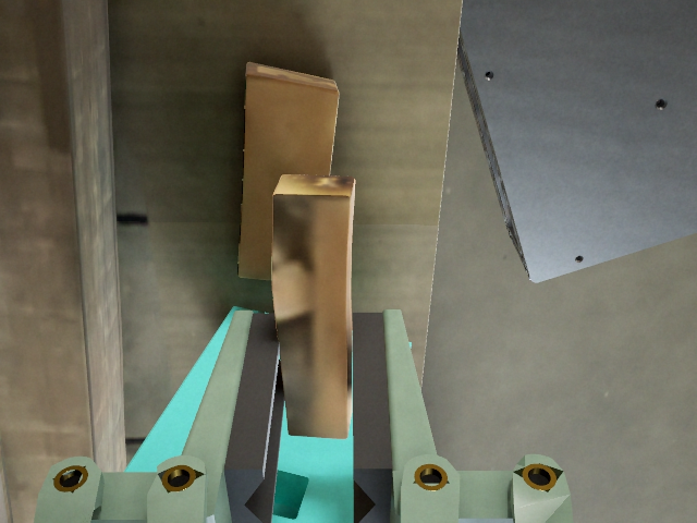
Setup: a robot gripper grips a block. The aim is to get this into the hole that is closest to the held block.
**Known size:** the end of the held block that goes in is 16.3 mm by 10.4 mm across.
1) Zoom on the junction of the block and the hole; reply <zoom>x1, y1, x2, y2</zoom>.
<zoom>120, 143, 500, 523</zoom>
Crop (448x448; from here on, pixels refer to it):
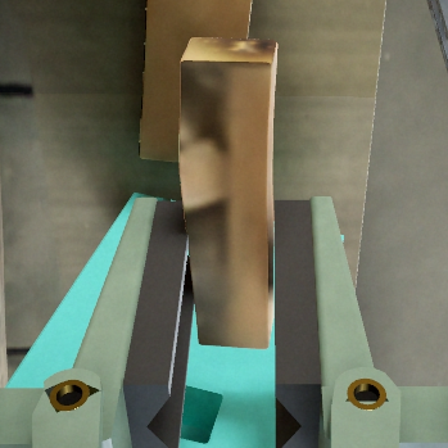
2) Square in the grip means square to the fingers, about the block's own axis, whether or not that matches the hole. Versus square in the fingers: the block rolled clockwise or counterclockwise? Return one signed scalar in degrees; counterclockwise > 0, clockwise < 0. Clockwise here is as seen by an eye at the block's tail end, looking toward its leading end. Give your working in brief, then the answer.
Across its leading end, its midline runs from (201, 329) to (271, 336)
Square in the fingers, that would run from (201, 332) to (272, 332)
So it's rolled about 8° clockwise
Final answer: -8
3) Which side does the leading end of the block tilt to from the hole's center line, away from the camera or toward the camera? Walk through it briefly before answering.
Leading end at (236, 332)
50 mm back along its center line: (229, 148)
If it were straight, that would be at (255, 142)
The difference has a component of 6.6 px toward the camera
At about 2.59 px/mm, that's 6.6 / 2.59 = 2.5 mm
Its tail end leans asin(2.5 / 50) = 3° that way, so its leading end points away from the camera
Final answer: away
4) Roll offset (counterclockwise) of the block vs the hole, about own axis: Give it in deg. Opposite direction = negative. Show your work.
Across its leading end, its midline runs from (201, 329) to (271, 336)
Matched to the hole, that would run from (202, 327) to (271, 338)
So it's rolled about 4° counterclockwise
Final answer: 4
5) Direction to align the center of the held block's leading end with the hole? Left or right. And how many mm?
left, 13.5 mm
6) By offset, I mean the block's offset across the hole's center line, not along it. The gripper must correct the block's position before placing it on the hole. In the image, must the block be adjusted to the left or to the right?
To the left
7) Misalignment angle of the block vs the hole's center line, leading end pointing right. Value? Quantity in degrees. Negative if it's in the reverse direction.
6
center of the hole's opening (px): (172, 407)
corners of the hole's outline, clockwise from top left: (140, 374), (225, 394), (207, 445), (116, 423)
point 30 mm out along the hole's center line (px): (177, 312)
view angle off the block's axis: 44 degrees
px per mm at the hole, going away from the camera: 3.3
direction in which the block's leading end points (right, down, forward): [0.01, 0.84, 0.54]
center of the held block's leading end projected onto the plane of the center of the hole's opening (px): (228, 410)
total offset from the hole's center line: 13.5 mm
